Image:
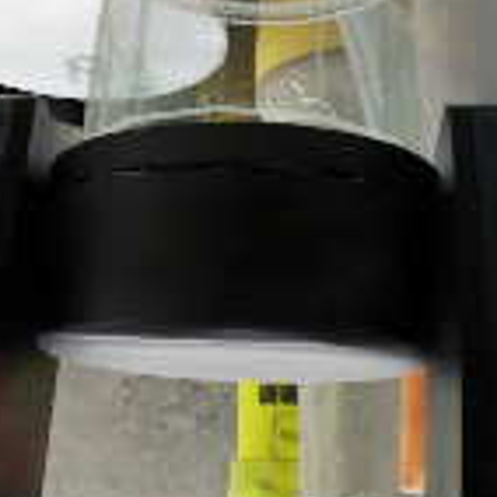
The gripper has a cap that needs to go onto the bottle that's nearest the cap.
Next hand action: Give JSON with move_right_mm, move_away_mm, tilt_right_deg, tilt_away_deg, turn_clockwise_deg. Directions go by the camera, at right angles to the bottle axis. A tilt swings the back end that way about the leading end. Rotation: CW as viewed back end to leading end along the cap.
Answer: {"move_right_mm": 0.1, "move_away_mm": -0.1, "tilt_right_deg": -1, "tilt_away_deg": 0, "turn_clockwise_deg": 0}
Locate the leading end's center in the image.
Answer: x=245, y=187
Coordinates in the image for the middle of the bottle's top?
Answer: x=248, y=170
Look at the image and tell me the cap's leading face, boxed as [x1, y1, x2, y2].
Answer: [49, 115, 442, 234]
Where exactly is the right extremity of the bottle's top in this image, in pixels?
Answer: x=416, y=176
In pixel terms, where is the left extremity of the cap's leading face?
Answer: x=51, y=176
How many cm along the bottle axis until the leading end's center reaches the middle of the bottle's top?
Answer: 0.18 cm
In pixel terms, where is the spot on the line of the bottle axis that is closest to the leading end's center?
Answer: x=247, y=186
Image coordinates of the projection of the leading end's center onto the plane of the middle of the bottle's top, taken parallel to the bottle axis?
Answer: x=246, y=170
